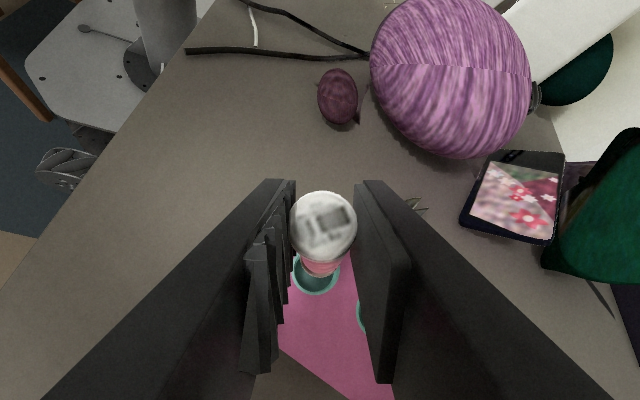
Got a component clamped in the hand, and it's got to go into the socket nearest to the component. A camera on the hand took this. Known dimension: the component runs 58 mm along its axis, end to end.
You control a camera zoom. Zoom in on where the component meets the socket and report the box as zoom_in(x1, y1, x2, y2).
zoom_in(250, 200, 370, 320)
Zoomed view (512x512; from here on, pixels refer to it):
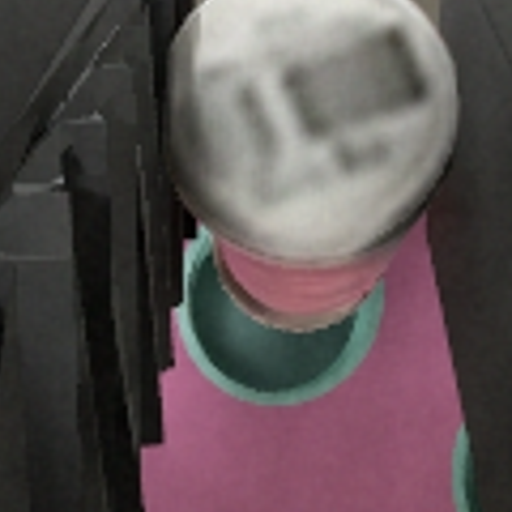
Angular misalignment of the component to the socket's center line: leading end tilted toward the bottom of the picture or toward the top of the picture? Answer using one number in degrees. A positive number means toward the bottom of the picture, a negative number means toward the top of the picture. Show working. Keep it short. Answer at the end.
Leading end at [301, 237]
50 mm back along its center line: [309, 129]
If it were straight, that would be at [345, 152]
The difference has a component of 23.1 px toward the top of the picture
At about 13.56 px/mm, that's 23.1 / 13.56 = 1.7 mm
Its back end leans asin(1.7 / 50) = 2° that way, so its leading end points toward the bottom of the picture
So: 2
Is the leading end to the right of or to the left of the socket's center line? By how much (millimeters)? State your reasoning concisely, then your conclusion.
Leading end at [301, 237], socket at [280, 291]
Gap along the axis ≈ 6.0 mm
Pushed straight in, it lands at [298, 243]
Its miss has a component of 17.9 px to the right
Scale that way ≈ 8.18 px/mm
Offset = 17.9 / 8.18 = 2.2 mm
So: Right, 2.2 mm
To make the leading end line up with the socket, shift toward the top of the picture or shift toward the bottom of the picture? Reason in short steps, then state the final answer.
Leading end at [301, 237], socket at [280, 291]
Gap along the axis ≈ 6.0 mm
Pushed straight in, it lands at [298, 243]
Its miss has a component of 48.5 px toward the top of the picture
Scale that way ≈ 8.42 px/mm
Offset = 48.5 / 8.42 = 5.8 mm
So: Down
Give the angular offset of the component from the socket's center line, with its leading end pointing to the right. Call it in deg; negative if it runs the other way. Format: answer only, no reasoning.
3
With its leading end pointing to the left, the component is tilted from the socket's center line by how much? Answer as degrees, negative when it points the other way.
-3
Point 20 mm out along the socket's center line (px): [289, 277]
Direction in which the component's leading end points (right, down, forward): [-0.01, 0.37, 0.93]
